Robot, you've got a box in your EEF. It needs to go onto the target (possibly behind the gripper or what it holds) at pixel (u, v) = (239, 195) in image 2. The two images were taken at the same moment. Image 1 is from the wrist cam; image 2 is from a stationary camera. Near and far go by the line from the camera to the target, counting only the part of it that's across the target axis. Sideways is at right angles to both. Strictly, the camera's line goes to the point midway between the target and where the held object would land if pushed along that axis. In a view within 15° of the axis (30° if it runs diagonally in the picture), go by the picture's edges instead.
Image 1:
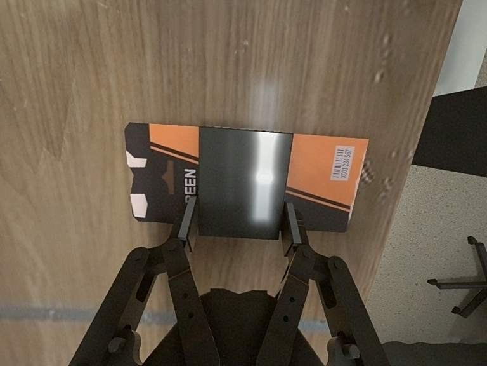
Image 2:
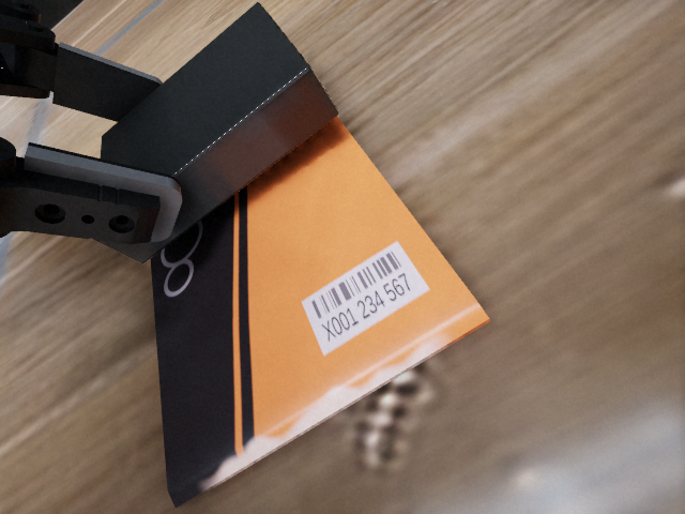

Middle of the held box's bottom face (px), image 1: [242, 182]
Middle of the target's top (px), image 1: [269, 184]
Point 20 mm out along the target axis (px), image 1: [273, 191]
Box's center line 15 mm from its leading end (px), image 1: [242, 187]
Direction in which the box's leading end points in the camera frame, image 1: [-0.02, -0.28, 0.96]
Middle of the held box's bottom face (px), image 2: [220, 143]
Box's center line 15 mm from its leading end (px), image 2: [191, 116]
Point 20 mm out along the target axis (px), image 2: [200, 160]
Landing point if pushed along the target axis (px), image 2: [232, 155]
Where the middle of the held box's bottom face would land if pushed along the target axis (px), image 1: [242, 180]
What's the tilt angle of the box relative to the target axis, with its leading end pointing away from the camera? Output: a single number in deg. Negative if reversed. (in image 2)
-1
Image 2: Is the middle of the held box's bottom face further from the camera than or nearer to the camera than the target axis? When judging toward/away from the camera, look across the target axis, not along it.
Further
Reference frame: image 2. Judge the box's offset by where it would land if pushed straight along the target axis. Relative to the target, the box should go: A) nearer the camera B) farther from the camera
A
